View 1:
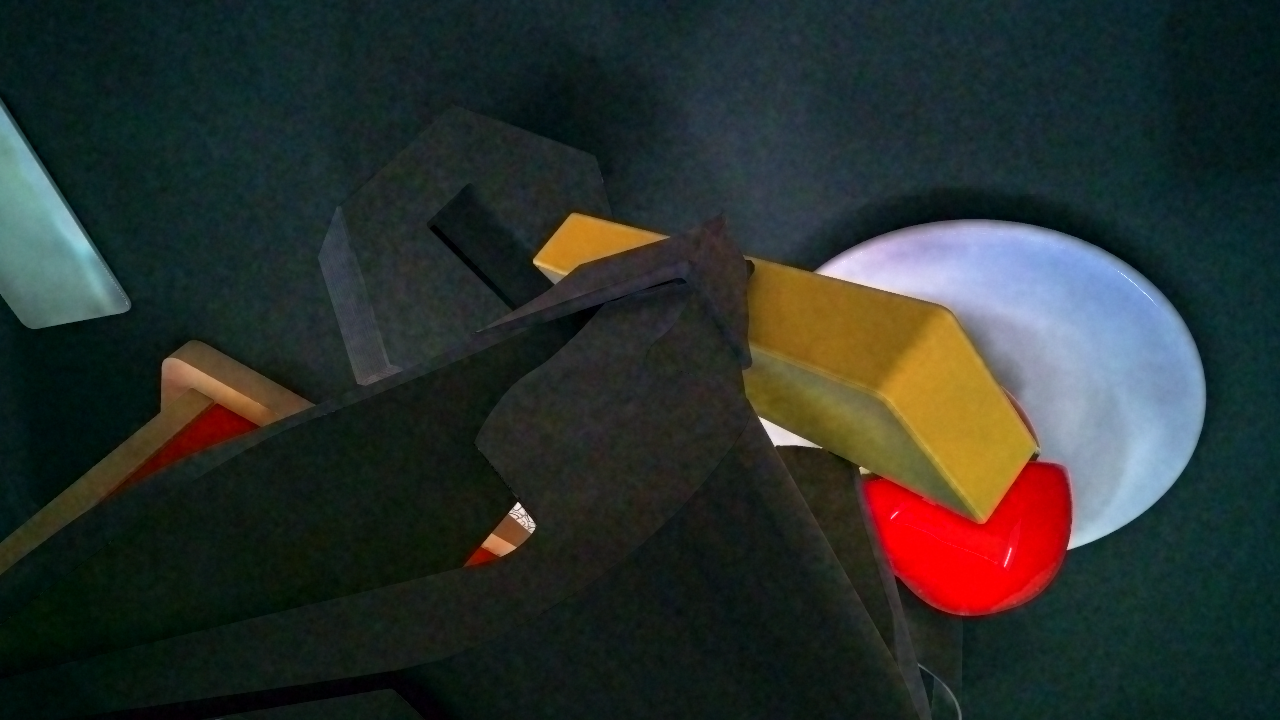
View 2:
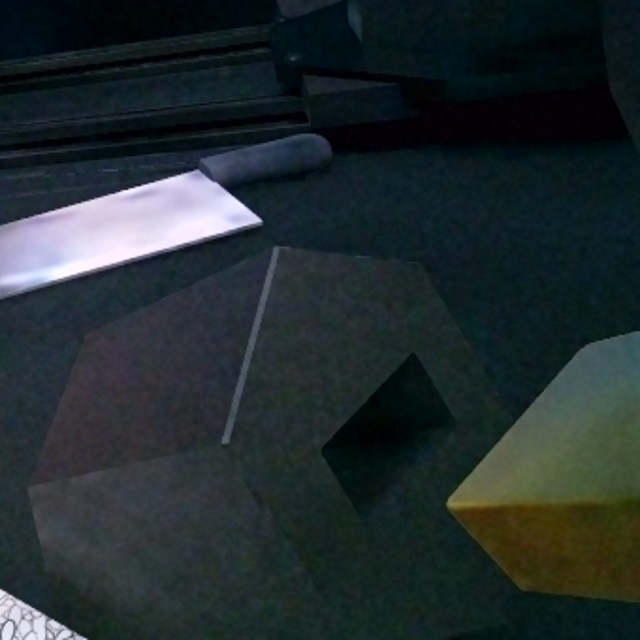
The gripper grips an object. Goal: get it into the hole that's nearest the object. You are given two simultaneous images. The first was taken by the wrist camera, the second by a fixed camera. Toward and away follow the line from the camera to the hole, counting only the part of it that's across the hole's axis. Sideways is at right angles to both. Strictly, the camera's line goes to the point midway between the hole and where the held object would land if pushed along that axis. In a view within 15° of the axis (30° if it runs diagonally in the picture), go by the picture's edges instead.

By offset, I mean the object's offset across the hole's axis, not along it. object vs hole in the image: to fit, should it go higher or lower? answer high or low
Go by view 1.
high

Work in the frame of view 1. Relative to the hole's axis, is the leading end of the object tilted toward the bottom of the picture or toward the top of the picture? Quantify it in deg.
up, 21 deg

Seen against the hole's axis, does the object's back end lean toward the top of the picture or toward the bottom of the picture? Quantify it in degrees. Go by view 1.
down, 21 deg

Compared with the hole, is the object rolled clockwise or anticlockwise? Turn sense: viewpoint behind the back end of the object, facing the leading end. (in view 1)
anticlockwise

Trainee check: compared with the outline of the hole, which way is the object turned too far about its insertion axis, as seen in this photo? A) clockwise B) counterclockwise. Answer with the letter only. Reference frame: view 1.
B

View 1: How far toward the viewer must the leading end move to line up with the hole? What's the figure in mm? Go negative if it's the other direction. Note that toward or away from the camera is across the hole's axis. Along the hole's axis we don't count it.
3.0

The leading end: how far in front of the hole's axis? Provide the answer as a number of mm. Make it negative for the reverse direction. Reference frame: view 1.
-3.0

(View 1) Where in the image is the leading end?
(598, 283)

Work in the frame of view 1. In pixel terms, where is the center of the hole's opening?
(498, 254)

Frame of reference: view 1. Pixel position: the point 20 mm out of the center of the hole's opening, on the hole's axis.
(529, 231)

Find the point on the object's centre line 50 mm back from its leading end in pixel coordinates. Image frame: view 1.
(792, 357)

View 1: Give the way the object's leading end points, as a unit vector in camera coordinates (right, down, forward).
[-0.52, -0.26, 0.81]

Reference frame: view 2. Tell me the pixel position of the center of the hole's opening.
(393, 436)

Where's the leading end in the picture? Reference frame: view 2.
(551, 462)

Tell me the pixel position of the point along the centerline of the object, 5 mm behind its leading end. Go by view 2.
(588, 458)

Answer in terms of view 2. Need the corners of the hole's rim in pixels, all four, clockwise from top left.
(413, 350), (457, 424), (369, 533), (319, 450)

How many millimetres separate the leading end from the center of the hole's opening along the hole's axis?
27.3 mm

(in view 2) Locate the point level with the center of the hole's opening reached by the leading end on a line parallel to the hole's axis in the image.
(340, 490)

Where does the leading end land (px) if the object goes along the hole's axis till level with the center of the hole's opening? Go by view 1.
(547, 306)
